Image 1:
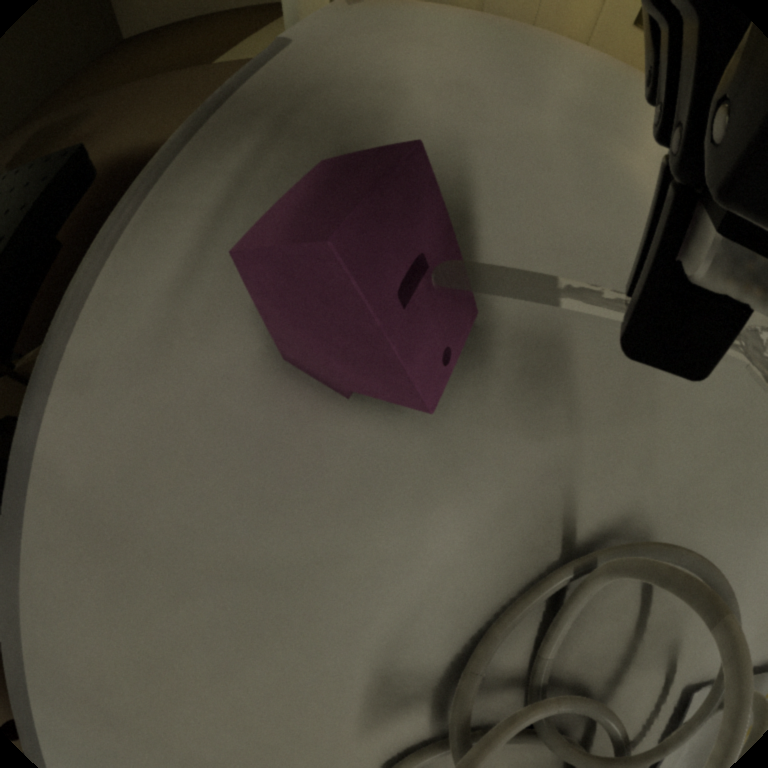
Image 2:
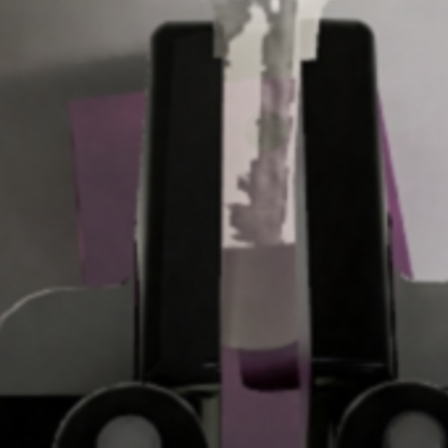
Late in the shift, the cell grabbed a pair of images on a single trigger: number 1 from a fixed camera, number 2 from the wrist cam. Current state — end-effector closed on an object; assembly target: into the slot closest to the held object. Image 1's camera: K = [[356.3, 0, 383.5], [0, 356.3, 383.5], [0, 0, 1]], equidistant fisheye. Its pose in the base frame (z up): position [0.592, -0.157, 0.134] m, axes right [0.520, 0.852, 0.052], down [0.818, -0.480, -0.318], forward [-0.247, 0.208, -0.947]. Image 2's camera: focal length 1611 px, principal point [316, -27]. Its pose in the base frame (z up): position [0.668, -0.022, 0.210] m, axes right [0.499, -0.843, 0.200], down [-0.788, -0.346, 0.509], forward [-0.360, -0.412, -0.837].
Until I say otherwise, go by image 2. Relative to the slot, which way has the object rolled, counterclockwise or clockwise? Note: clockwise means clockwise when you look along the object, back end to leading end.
Clockwise

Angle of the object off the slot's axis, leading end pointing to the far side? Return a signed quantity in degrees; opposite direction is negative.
-6.4

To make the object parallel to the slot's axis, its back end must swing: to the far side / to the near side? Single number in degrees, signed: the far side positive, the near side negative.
-6.4

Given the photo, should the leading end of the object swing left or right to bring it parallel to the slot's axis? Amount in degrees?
Left, 0.9°

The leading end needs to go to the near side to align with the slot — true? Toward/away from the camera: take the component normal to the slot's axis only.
Yes

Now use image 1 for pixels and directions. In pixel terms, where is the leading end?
[434, 271]

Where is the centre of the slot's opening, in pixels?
[413, 278]

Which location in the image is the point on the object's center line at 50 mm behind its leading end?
[636, 317]

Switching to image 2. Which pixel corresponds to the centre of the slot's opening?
[300, 364]

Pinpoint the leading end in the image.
[252, 342]

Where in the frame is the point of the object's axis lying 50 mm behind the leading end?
[262, 145]

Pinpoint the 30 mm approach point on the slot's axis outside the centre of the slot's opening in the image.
[313, 289]

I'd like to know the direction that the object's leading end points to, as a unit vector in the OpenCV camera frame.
[-0.05, 0.58, 0.81]

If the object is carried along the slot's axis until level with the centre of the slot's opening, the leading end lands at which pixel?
[252, 347]

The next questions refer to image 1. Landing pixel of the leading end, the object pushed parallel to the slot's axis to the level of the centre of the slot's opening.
[426, 271]

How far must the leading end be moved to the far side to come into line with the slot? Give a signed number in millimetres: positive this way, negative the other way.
-6.2

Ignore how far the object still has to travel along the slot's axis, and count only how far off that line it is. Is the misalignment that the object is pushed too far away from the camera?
Yes

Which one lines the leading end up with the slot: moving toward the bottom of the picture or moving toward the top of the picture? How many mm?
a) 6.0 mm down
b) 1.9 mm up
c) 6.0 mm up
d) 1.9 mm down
d
